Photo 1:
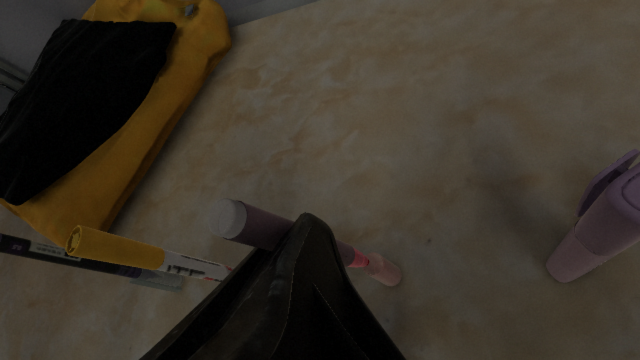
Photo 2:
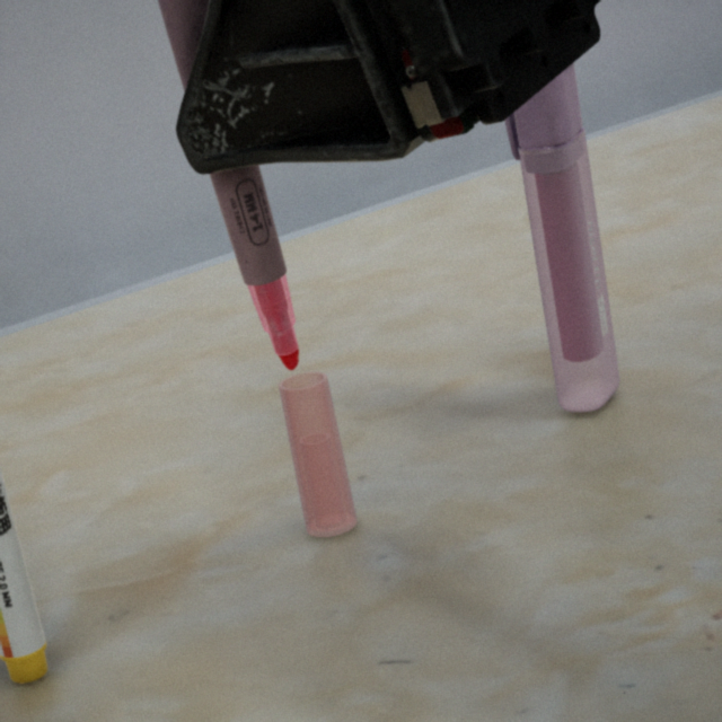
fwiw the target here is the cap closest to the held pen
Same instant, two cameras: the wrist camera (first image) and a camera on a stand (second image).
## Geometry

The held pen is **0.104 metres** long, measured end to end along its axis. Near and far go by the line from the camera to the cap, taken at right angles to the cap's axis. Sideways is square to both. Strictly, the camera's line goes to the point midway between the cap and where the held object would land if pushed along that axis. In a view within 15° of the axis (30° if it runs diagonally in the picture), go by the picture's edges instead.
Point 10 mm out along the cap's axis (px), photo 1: [367, 260]
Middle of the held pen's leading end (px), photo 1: [367, 262]
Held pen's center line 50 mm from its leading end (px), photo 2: [239, 187]
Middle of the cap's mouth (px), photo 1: [372, 264]
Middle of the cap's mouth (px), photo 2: [302, 380]
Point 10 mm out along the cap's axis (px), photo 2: [295, 343]

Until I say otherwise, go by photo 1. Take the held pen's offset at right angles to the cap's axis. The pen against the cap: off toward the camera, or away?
away

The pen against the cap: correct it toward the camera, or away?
toward the camera
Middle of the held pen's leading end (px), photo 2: [292, 369]

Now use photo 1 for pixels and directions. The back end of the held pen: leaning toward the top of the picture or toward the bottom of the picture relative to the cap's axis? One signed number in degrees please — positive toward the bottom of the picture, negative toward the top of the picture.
5.6

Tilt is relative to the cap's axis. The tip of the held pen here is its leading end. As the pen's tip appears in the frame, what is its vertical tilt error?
Tip tilted up
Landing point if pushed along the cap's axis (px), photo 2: [295, 383]

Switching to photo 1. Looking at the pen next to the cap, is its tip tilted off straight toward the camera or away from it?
Its tip is tilted off toward the camera.

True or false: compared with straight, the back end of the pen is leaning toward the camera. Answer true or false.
false
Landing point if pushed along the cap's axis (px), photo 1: [369, 263]
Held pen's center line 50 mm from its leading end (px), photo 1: [318, 247]

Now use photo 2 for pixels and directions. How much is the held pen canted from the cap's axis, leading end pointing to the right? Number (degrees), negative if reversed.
4.5

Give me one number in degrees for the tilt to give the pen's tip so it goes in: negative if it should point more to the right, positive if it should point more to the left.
+4.5°
